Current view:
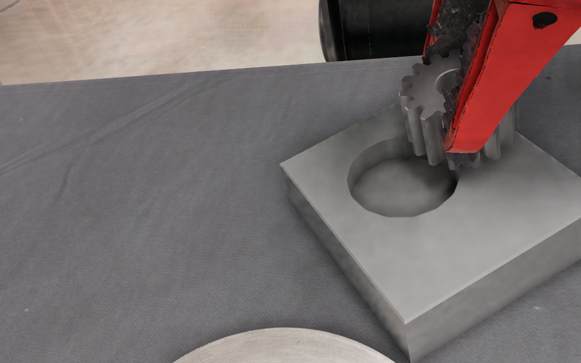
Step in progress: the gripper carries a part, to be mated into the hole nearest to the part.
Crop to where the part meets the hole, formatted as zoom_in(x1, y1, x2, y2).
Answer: zoom_in(261, 0, 581, 320)
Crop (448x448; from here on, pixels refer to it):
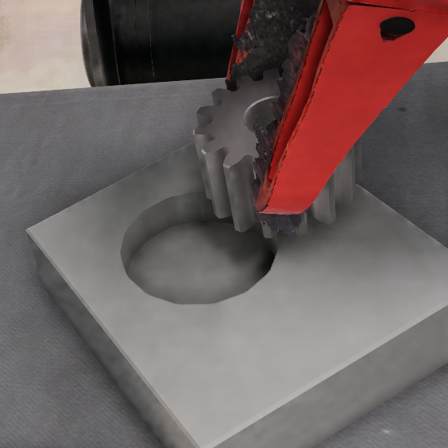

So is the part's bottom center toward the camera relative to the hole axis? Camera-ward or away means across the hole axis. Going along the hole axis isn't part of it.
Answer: no

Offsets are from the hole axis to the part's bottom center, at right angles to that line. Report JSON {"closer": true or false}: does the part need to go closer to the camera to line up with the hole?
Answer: {"closer": true}

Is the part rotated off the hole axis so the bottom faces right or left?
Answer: right

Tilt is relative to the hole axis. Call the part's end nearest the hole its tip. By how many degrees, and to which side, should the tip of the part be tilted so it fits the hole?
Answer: 5° to the left

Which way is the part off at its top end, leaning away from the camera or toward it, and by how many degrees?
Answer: Toward the camera, 2°

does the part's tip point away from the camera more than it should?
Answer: yes

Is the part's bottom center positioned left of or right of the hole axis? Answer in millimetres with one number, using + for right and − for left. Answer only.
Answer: 24.3

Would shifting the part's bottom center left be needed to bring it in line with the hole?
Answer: yes
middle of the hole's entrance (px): [197, 244]
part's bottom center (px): [281, 183]
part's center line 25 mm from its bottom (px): [273, 116]
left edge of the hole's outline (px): [120, 249]
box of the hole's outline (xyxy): [120, 191, 277, 304]
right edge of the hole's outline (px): [278, 240]
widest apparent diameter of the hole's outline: 157 px
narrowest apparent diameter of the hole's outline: 112 px
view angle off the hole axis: 44°
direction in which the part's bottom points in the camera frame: [0.30, 0.64, 0.71]
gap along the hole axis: 5.4 mm
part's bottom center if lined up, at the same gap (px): [195, 231]
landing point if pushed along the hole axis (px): [281, 196]
